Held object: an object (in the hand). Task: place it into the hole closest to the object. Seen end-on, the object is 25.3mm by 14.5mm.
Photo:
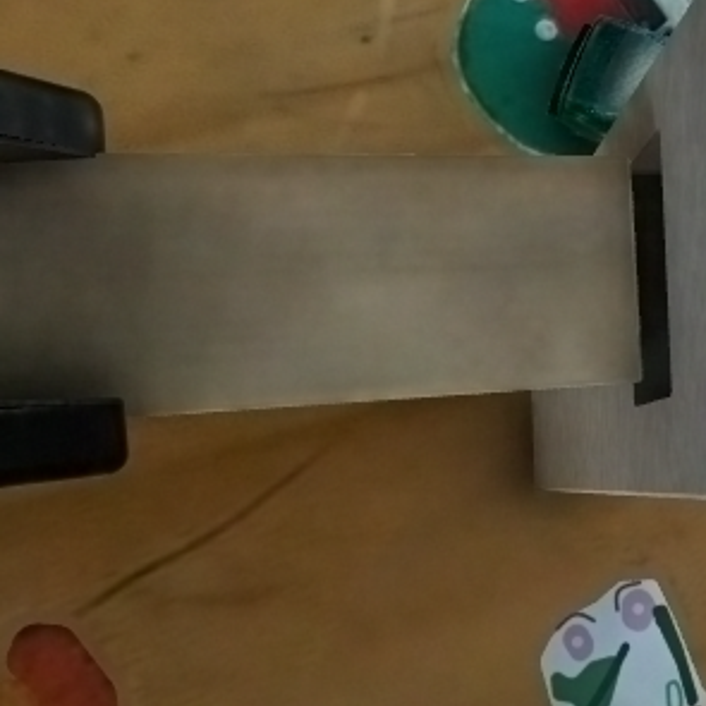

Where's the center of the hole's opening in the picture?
(646, 274)
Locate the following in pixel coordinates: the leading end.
(622, 273)
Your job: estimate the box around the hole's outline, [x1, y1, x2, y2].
[624, 126, 671, 407]
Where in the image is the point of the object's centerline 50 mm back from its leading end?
(136, 289)
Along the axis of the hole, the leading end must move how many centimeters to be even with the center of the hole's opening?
0.29 cm
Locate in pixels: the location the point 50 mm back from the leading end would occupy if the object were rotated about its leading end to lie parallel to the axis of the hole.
(139, 272)
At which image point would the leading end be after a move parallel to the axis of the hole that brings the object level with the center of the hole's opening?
(646, 273)
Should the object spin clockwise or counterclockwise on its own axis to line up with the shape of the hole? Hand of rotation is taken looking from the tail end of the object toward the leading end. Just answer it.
Counterclockwise
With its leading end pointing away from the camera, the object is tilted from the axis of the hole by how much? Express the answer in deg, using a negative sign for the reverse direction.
2
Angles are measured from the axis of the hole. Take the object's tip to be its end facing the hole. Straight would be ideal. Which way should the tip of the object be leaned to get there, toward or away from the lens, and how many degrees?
Toward the lens, 2°
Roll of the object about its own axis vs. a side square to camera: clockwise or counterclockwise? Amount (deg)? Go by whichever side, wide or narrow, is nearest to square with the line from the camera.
Counterclockwise, 4°
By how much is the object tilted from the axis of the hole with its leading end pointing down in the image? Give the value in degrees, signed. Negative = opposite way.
-2
